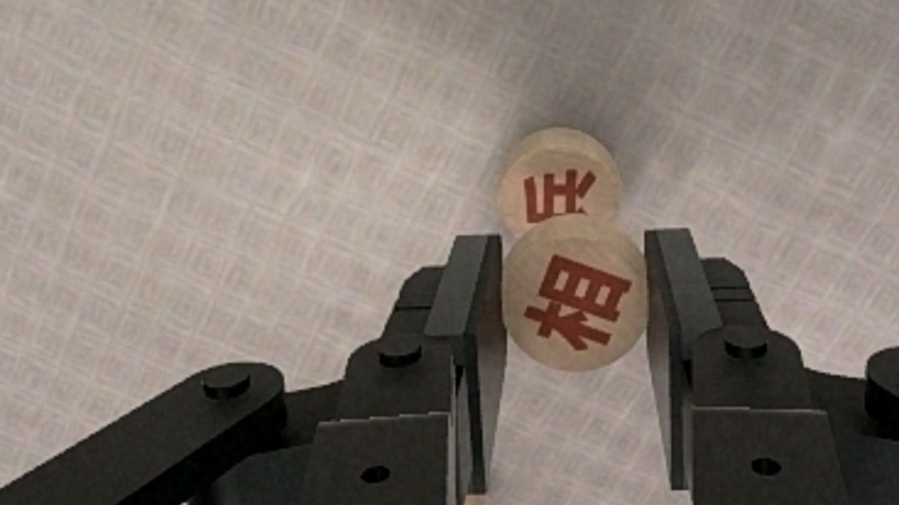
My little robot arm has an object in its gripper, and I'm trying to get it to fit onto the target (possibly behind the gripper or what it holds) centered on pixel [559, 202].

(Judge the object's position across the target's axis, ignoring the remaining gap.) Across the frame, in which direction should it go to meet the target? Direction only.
left
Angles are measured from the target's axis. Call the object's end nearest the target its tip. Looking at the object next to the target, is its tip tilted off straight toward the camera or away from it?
Its tip is tilted off away from the camera.
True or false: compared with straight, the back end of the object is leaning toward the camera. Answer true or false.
true
